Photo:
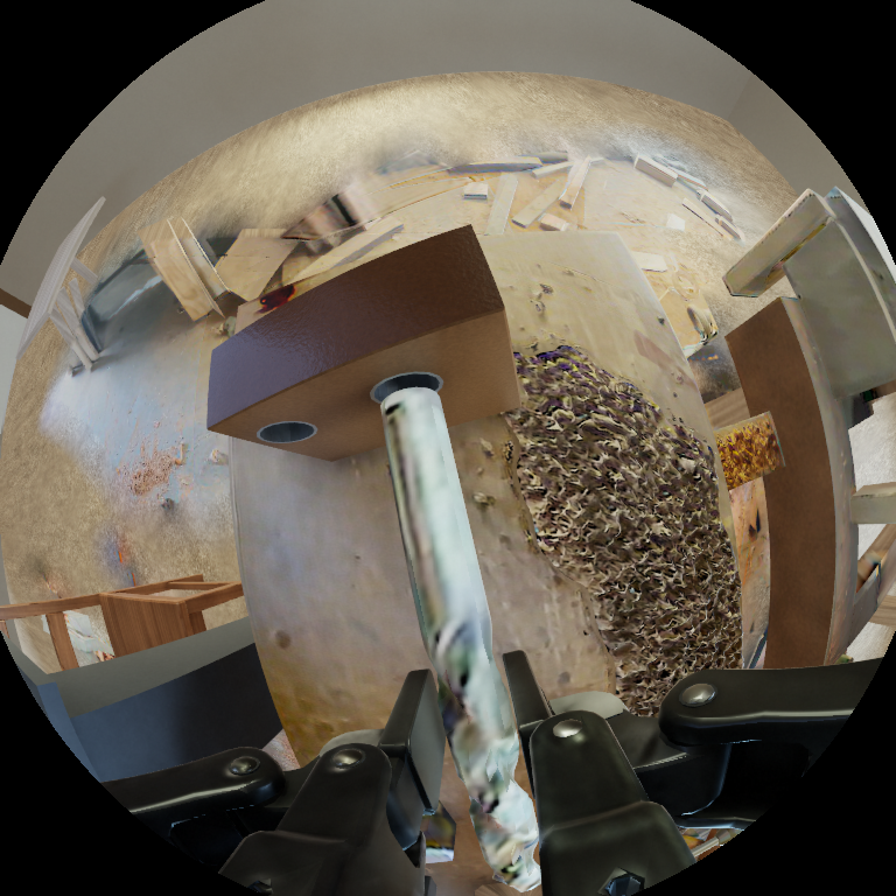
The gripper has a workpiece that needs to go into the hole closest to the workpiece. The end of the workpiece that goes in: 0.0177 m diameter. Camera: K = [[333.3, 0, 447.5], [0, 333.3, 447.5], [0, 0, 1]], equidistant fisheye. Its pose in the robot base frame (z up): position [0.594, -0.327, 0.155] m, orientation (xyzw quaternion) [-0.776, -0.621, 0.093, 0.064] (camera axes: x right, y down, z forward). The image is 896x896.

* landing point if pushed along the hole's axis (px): (407, 389)
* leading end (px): (410, 404)
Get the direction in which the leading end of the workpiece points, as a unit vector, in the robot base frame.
[-0.99, -0.01, -0.15]
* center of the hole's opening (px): (406, 389)
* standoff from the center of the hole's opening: 5 mm
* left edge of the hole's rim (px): (374, 396)
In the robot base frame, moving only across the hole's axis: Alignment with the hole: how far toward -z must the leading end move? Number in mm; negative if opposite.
0
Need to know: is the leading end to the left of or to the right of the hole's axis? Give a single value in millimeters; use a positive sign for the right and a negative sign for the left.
0
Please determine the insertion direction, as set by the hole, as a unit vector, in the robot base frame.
[-1.00, 0.00, 0.00]
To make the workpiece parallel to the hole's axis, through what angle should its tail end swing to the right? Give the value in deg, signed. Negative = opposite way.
0
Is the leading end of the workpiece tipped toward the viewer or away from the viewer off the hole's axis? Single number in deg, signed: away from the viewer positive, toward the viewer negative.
8
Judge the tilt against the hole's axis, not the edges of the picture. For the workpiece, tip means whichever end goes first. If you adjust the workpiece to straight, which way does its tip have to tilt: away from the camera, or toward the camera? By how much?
Toward the camera, 8 degrees
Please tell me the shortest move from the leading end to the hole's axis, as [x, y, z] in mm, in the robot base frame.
[0.0, -0.2, -0.3]
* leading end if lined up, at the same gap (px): (409, 404)
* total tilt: 8 degrees
